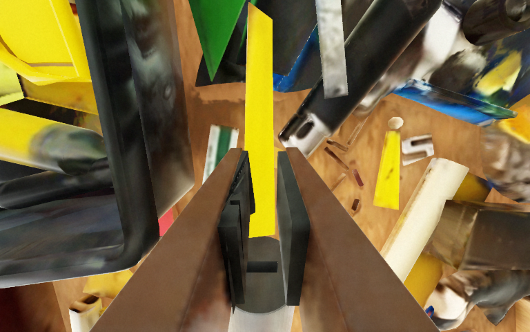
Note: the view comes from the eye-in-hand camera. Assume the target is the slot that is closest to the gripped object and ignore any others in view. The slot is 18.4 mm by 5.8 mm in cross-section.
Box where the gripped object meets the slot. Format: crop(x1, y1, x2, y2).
crop(150, 130, 350, 330)
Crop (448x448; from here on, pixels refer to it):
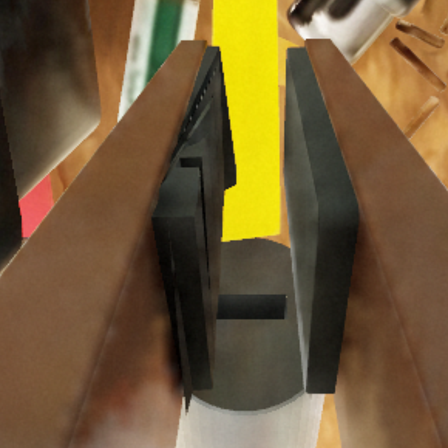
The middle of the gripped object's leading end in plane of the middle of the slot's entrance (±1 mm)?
No
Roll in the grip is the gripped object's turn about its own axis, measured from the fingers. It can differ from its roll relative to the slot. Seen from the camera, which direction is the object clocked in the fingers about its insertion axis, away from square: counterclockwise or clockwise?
counterclockwise
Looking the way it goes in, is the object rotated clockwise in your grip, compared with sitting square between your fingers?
No
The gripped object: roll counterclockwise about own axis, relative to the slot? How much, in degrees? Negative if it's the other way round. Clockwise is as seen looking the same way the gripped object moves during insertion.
10
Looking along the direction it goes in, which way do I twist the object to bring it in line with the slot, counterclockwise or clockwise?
Twist it 10° clockwise.
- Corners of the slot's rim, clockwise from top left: [206, 294], [286, 294], [288, 319], [204, 319]
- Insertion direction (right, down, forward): [-0.02, 0.90, 0.44]
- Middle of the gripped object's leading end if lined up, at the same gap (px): [246, 251]
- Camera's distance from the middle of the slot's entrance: 10.0 cm
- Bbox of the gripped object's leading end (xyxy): [209, 225, 280, 243]
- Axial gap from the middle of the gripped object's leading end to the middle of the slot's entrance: 18 mm
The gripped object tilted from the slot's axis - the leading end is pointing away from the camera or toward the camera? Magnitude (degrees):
Toward, 1°
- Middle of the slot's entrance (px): [246, 306]
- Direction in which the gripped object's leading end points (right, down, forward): [-0.02, 0.90, 0.43]
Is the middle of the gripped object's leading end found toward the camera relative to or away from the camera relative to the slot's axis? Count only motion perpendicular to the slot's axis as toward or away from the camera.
Away
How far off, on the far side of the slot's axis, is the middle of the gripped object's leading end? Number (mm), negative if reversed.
4
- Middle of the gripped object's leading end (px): [244, 234]
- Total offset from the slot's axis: 4 mm
